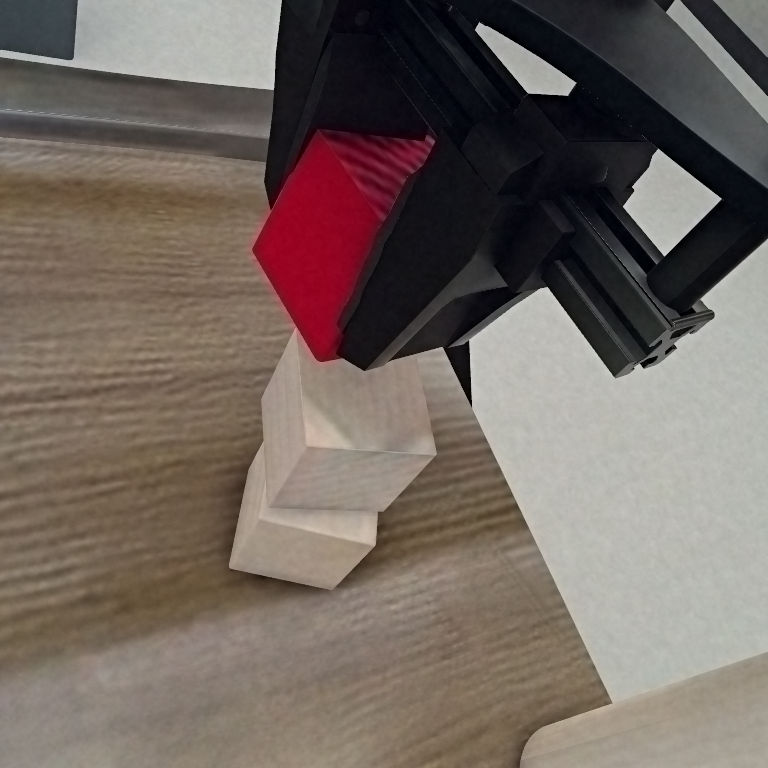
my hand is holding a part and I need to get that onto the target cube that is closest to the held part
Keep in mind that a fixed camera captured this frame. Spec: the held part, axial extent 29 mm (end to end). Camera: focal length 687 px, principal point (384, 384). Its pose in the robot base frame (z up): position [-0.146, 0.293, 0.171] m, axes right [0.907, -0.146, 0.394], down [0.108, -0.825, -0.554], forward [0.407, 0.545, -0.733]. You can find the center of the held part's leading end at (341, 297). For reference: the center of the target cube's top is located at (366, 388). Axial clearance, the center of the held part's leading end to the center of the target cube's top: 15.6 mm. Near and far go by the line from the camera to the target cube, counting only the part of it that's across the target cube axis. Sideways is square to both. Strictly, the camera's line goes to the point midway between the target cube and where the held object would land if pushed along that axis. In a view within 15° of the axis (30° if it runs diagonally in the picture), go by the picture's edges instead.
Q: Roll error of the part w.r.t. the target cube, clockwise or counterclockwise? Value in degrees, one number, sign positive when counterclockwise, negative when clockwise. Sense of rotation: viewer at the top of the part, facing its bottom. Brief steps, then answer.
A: Across its bottom, its midline runs from (308, 245) to (376, 352)
Matched to the target cube, that would run from (332, 248) to (351, 351)
So it's rolled about 23° counterclockwise
=> 23
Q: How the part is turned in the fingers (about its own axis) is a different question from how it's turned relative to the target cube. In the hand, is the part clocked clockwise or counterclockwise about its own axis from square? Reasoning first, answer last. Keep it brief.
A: Across its bottom, its midline runs from (308, 245) to (376, 352)
Square in the fingers, that would run from (310, 245) to (374, 353)
So it's rolled about 2° counterclockwise
=> counterclockwise
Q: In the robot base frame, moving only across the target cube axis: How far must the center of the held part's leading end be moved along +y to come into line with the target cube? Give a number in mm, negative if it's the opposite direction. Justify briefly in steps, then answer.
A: Move right ≈ 14.2 mm, along [0.86, -0.52, 0.00]
Move farther from the camera ≈ -3.7 mm, along [0.52, 0.86, 0.00]
y: 14.2 × -0.52 + -3.7 × 0.86 = -10.6 mm
=> -10.6
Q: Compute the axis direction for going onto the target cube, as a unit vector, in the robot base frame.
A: [0.00, 0.00, -1.00]
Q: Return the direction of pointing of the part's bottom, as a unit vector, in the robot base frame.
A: [-0.10, -0.05, -0.99]
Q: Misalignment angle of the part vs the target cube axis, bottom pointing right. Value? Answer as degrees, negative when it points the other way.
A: -4
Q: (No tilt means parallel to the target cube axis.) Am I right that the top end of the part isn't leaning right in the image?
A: No
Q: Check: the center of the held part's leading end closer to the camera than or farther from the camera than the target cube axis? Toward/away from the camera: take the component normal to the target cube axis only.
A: farther
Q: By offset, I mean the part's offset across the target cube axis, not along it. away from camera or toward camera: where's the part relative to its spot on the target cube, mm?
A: away from camera, 3.7 mm
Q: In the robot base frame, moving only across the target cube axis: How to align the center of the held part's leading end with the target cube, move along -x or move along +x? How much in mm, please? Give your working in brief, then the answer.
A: Move right ≈ 14.2 mm, along [0.86, -0.52, 0.00]
Move farther from the camera ≈ -3.7 mm, along [0.52, 0.86, 0.00]
x: 14.2 × 0.86 + -3.7 × 0.52 = 10.3 mm
=> 10.3 mm +x
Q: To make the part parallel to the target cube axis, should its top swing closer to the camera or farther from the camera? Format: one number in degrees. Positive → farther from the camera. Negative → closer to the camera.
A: -5
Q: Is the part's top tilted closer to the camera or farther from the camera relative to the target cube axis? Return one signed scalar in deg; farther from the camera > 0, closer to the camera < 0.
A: 5
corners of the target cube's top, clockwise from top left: (294, 324), (415, 342), (439, 454), (306, 444)
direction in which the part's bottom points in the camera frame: [-0.48, 0.58, 0.66]
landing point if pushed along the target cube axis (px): (316, 343)
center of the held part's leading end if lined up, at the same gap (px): (395, 345)
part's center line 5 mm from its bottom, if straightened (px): (350, 280)
